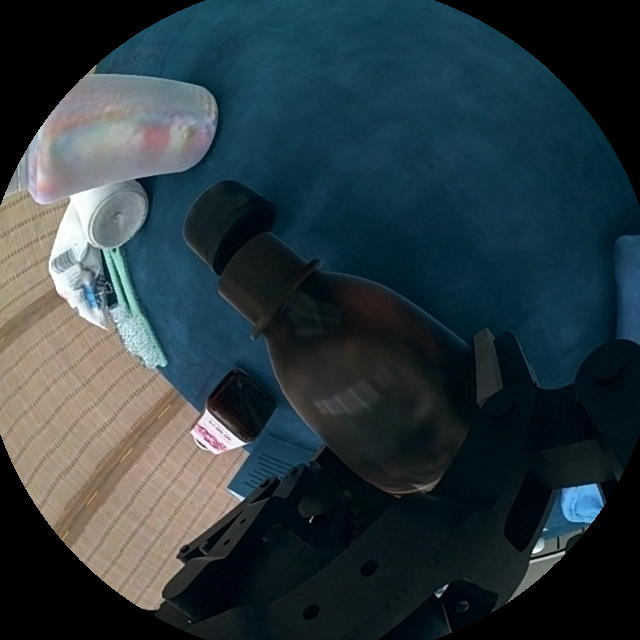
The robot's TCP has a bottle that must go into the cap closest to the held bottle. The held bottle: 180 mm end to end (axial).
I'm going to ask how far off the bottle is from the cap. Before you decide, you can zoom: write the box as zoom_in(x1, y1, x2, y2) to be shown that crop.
zoom_in(120, 100, 490, 470)
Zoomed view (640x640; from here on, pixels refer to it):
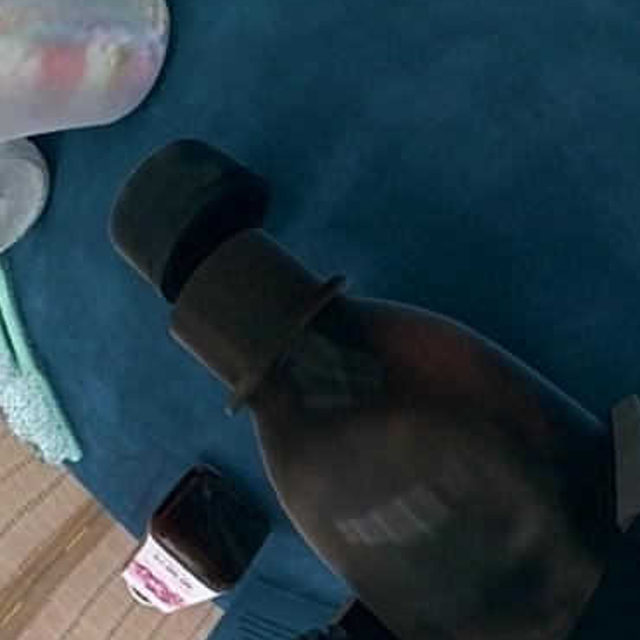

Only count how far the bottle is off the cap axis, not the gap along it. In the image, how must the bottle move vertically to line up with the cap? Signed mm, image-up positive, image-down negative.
+6.1 mm

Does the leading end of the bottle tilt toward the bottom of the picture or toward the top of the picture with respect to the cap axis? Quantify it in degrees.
1° up

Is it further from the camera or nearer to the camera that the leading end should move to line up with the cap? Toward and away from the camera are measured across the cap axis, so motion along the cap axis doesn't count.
further

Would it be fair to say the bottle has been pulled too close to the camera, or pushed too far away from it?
pulled
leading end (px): (219, 283)
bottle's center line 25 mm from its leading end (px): (321, 373)
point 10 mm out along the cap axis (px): (256, 272)
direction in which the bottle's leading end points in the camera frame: [-0.75, -0.66, -0.05]

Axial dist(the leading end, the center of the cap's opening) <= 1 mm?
no
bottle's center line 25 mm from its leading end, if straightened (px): (323, 371)
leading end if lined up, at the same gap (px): (246, 264)
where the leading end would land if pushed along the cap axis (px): (192, 261)
